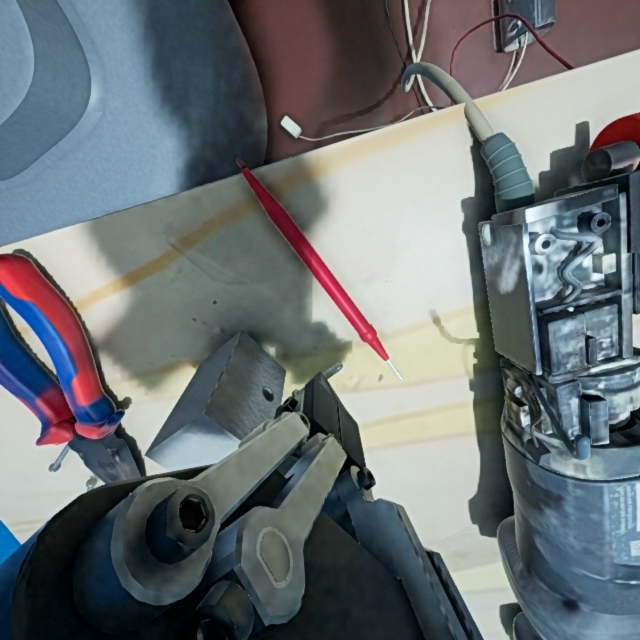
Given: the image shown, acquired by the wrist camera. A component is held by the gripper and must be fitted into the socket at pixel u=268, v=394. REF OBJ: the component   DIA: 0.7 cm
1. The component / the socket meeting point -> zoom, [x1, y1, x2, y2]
[220, 350, 350, 480]
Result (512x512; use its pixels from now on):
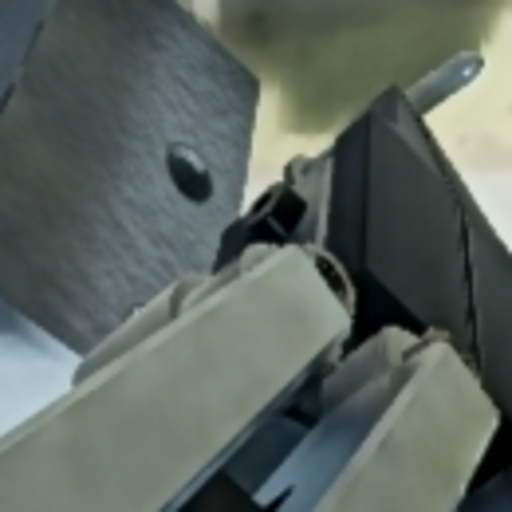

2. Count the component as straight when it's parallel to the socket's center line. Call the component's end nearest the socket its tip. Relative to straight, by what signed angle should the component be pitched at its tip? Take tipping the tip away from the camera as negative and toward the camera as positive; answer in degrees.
+4°

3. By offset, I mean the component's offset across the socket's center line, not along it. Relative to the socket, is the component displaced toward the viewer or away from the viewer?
Away from the viewer

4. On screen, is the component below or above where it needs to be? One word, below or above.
below

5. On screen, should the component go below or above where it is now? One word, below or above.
above
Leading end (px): (295, 188)
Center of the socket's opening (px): (190, 174)
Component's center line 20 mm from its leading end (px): (407, 109)
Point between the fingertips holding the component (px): (385, 102)
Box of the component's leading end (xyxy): [276, 164, 313, 212]
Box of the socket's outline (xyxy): [167, 146, 211, 202]
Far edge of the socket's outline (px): (204, 165)
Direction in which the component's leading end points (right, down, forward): [-0.74, 0.59, 0.33]
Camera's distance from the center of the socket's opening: 15.3 cm
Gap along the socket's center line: 8 mm
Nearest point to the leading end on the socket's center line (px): (237, 141)
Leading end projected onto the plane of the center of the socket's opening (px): (248, 218)
